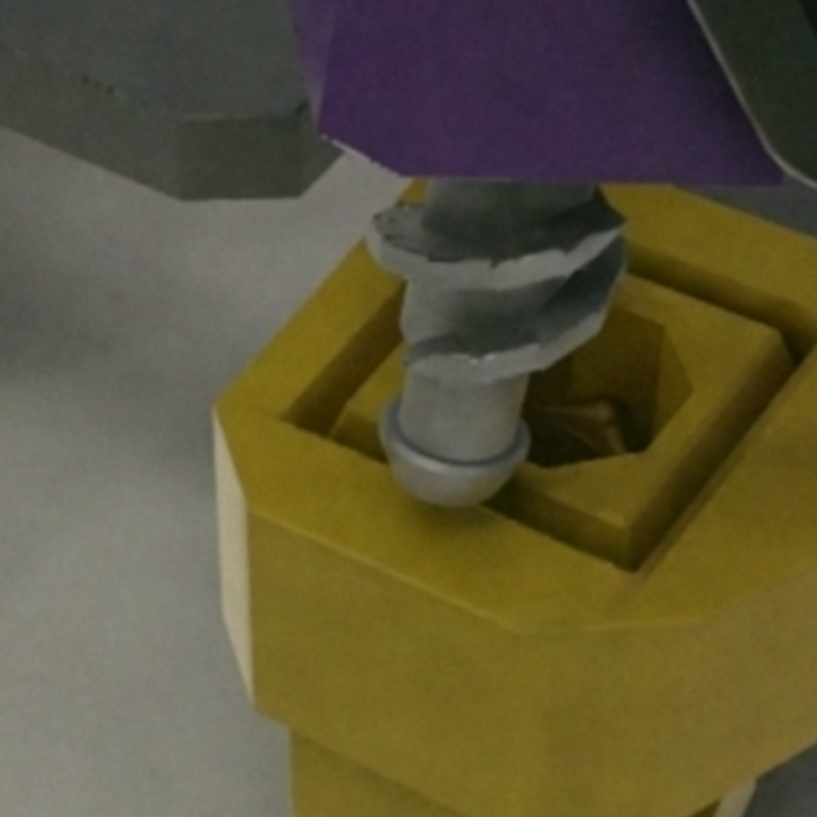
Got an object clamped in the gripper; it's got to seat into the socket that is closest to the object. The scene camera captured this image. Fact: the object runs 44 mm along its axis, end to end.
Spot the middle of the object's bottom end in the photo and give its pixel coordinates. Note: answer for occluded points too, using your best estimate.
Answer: [444, 475]
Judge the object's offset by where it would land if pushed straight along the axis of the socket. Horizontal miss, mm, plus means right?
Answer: -5.3 mm
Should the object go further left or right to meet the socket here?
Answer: right
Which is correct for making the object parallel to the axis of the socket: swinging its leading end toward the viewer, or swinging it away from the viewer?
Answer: away
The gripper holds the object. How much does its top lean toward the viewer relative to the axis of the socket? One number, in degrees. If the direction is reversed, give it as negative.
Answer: -8
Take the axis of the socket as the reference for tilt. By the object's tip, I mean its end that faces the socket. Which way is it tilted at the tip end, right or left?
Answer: left
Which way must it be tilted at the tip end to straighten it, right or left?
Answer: right
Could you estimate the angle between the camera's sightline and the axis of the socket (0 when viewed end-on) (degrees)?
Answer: 46°
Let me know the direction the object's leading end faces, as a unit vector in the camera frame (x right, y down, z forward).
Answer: [-0.04, 0.73, 0.68]
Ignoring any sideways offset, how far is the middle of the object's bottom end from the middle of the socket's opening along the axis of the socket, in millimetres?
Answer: 2.2 mm
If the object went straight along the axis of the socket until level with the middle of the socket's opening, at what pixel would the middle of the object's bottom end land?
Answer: [443, 506]
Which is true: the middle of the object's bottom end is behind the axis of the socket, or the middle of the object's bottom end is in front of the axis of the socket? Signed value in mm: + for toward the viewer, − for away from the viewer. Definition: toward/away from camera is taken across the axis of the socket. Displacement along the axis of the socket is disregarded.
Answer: 9.9
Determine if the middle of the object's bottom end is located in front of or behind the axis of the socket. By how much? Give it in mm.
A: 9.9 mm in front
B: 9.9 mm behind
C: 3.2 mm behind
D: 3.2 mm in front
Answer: A
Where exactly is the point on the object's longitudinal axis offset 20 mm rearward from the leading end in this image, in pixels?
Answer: [526, 113]
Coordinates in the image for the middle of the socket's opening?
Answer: [562, 367]
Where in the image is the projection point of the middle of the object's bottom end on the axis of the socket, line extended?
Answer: [564, 335]
